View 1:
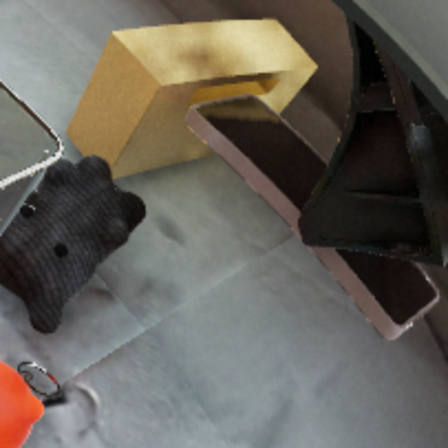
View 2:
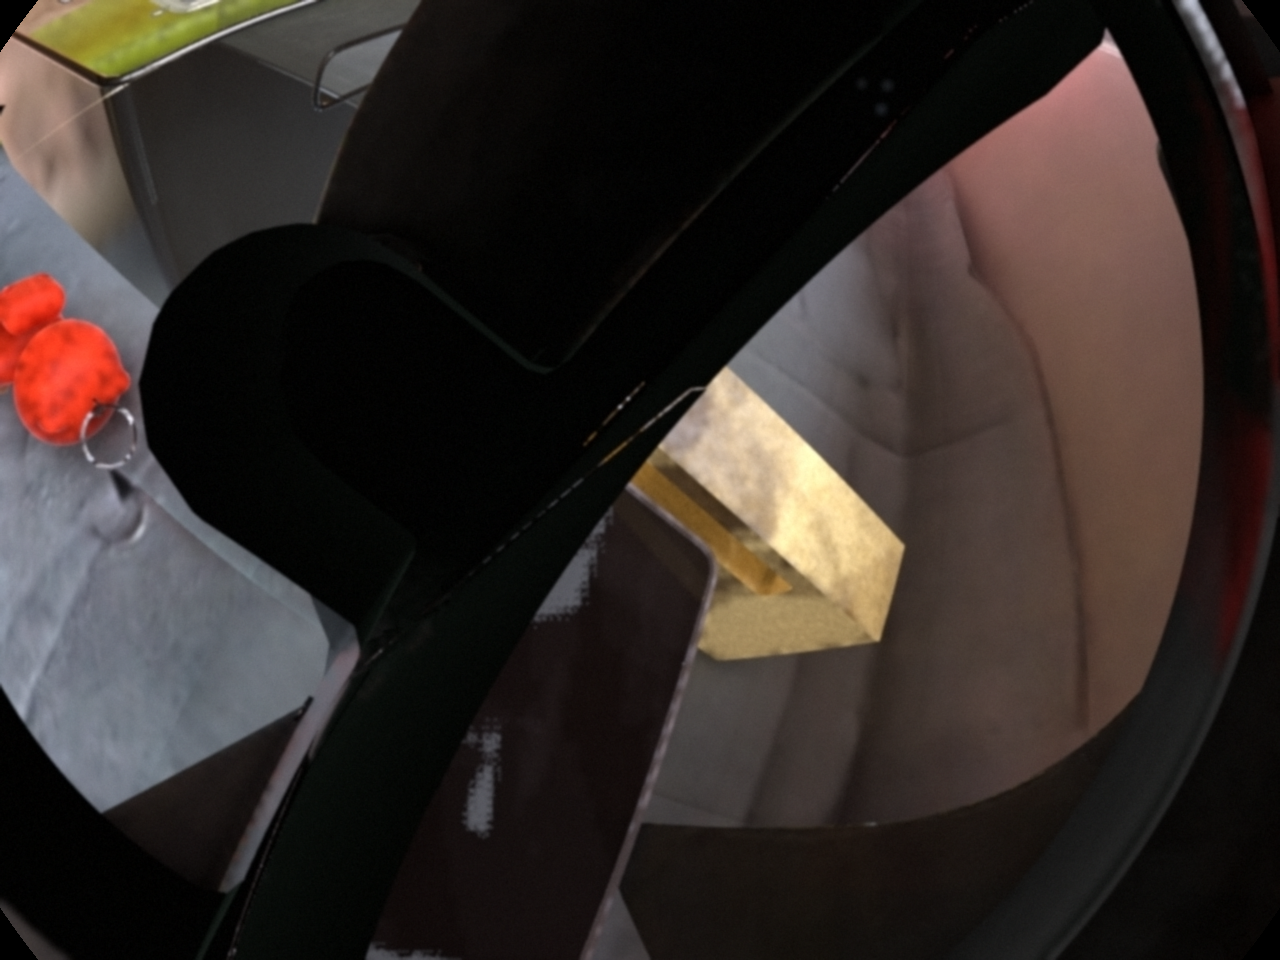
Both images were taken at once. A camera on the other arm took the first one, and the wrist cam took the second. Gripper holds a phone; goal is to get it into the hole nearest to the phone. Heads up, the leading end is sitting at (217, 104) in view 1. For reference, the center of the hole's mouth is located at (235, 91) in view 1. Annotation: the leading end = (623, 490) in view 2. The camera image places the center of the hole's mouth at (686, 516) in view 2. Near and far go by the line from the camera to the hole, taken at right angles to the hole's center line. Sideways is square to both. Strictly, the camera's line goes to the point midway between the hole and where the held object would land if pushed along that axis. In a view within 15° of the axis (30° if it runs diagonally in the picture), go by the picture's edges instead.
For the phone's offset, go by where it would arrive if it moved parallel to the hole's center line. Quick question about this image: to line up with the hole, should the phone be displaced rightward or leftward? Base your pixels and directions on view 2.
It should be displaced rightward.
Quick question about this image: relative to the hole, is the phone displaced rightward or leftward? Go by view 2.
It's displaced leftward.
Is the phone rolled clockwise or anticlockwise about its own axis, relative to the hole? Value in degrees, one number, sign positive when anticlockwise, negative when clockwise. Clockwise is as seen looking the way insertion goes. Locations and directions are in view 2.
-6
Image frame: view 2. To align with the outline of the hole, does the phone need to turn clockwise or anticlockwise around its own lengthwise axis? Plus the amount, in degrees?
Anticlockwise, 6°
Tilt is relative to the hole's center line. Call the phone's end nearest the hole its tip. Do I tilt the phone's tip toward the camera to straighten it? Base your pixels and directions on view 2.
Yes.
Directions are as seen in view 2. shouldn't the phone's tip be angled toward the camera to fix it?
yes
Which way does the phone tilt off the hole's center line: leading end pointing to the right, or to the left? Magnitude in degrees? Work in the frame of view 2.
Left, 9°
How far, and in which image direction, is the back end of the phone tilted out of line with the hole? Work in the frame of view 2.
9° to the right
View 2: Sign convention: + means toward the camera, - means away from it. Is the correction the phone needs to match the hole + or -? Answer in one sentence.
The correction is -.
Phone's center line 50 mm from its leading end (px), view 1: (291, 173)
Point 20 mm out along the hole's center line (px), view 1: (260, 120)
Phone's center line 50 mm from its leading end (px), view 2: (545, 663)
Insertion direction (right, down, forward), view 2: [0.47, -0.70, 0.54]
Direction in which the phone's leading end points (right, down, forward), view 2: [0.31, -0.71, 0.63]
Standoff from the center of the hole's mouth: 4.3 mm
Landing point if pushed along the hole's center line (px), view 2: (631, 478)
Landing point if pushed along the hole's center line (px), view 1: (211, 98)
